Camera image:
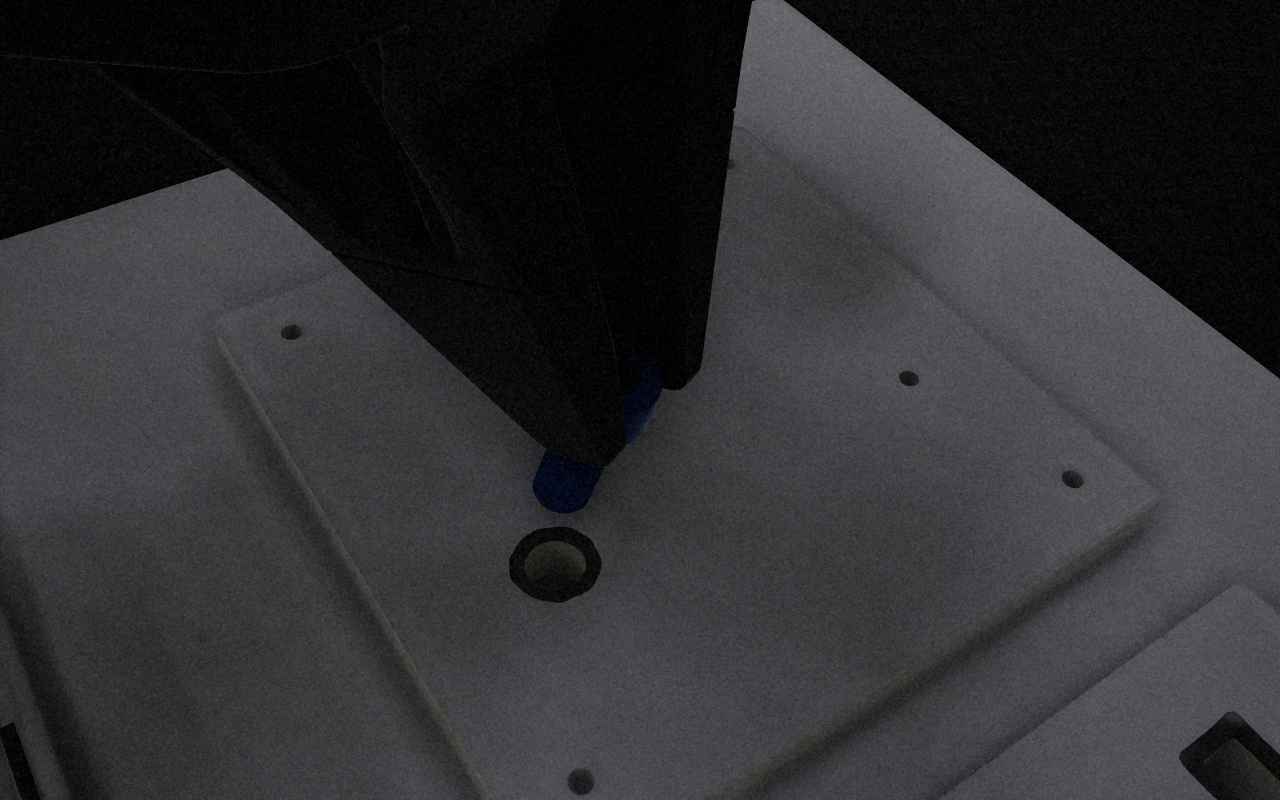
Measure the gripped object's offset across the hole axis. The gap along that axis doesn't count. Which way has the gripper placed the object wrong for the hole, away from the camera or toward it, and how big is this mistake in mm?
Away from the camera, 6 mm.

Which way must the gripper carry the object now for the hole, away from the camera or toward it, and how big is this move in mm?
Toward the camera, 6 mm.

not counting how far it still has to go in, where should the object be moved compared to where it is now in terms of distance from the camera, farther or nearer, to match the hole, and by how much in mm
nearer, 6 mm

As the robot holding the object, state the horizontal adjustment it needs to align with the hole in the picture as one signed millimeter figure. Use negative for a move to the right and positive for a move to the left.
+1 mm

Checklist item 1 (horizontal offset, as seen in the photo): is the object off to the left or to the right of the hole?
Right

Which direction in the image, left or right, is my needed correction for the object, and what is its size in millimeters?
Left, 1 mm

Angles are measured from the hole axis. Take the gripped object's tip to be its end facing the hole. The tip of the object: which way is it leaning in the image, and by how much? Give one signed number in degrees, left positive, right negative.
13°

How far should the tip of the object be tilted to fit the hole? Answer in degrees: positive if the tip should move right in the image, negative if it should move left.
+13°

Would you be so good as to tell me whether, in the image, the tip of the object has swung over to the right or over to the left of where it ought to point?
It has swung 13° over to the left.

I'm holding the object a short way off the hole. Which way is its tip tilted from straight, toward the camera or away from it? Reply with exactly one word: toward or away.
away

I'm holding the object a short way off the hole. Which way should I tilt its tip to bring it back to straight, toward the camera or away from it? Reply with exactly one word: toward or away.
toward
